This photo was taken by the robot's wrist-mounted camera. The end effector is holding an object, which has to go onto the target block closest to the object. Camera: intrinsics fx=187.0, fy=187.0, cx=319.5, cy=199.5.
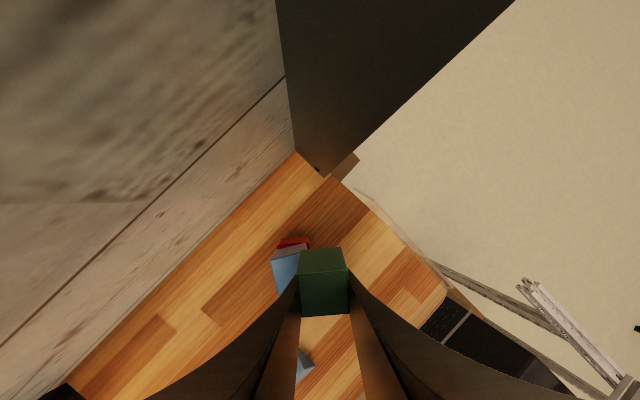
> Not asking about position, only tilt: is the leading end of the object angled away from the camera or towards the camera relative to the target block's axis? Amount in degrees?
12° towards
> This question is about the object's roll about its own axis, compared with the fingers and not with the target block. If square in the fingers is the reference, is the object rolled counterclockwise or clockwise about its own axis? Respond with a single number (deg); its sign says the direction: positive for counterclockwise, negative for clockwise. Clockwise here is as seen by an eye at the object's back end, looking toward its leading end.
1
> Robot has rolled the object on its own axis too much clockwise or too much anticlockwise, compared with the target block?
clockwise
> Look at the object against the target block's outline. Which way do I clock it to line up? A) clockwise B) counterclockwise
B
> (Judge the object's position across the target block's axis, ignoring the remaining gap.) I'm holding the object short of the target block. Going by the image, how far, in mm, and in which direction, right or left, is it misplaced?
22.6 mm, right
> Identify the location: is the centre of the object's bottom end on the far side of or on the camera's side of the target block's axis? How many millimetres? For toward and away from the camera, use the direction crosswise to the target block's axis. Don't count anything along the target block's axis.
8.3 mm to the camera's side
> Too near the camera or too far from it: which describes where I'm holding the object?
Too near the camera.
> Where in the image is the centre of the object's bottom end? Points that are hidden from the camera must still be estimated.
(322, 266)
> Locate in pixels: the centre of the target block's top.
(292, 273)
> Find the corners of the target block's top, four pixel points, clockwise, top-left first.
(269, 260), (306, 250), (314, 287), (277, 297)
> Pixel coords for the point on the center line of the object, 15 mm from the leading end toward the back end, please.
(323, 279)
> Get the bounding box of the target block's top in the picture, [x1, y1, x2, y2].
[269, 250, 314, 297]
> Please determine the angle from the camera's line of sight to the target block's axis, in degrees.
22
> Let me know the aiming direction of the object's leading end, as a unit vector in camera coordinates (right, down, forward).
[-0.02, -0.22, 0.98]
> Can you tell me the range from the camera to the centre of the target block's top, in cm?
15.7 cm
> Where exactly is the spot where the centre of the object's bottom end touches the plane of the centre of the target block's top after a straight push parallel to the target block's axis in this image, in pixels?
(320, 260)
